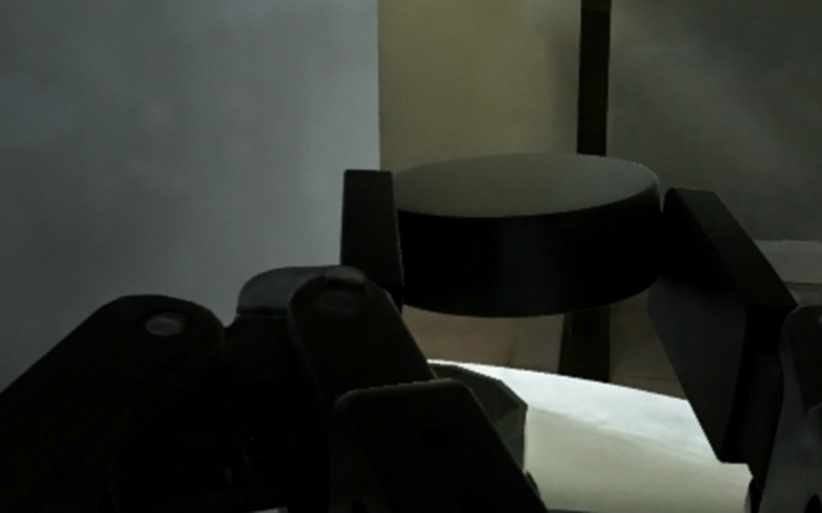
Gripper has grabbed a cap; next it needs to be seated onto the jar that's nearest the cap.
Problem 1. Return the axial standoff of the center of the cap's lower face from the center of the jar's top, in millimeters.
23.3 mm
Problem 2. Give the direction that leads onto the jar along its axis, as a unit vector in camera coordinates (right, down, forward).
[0.01, 0.98, 0.18]
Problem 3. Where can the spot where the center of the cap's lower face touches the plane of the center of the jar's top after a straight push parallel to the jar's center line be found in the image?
(513, 412)
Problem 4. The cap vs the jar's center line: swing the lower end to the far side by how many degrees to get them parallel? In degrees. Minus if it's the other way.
1.4
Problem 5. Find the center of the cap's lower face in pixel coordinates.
(515, 271)
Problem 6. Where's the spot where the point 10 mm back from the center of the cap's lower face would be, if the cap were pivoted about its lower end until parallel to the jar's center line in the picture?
(516, 209)
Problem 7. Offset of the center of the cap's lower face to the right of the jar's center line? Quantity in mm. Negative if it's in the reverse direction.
16.8
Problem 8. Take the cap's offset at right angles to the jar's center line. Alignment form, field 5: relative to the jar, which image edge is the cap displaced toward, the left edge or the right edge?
Right edge
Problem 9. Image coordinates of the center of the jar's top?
(407, 409)
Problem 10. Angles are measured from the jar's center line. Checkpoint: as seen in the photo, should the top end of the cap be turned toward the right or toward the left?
right
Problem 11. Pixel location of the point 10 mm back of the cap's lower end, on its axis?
(511, 208)
